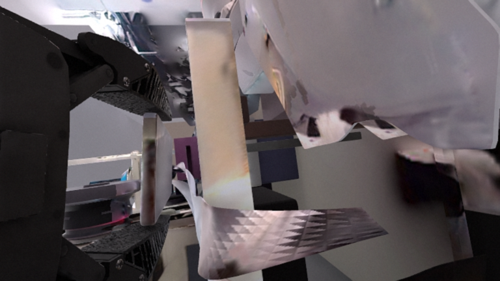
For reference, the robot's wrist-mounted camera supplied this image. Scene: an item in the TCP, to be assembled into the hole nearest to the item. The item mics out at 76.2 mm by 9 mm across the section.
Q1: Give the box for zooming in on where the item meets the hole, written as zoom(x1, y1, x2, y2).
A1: zoom(70, 90, 220, 240)
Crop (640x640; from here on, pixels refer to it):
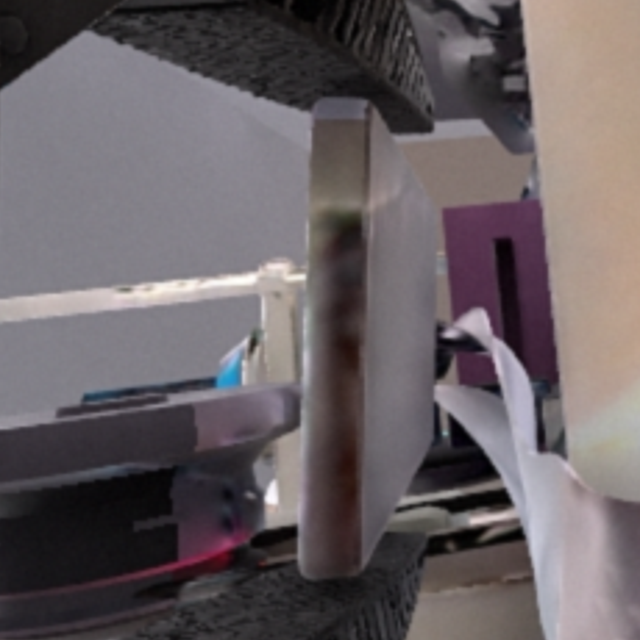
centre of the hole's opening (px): (508, 310)
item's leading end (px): (421, 324)
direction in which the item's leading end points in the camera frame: [-0.27, 0.10, 0.96]
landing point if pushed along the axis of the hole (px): (480, 323)
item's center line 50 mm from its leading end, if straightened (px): (391, 325)

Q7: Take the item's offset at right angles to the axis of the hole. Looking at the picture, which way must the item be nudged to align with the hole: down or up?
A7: Up

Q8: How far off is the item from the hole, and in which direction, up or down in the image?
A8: 6.5 mm down

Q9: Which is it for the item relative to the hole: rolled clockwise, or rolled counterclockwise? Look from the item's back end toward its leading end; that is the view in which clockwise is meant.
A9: clockwise

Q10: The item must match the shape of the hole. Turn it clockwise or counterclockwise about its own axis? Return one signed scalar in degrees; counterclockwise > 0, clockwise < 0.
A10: 6

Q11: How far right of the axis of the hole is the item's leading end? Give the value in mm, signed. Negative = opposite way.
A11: -14.1

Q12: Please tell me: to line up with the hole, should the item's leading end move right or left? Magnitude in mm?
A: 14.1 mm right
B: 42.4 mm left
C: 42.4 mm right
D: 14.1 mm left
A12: A

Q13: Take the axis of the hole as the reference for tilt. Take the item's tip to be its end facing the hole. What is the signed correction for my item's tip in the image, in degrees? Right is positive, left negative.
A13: 4°

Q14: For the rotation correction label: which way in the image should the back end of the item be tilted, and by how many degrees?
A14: Left, 4°
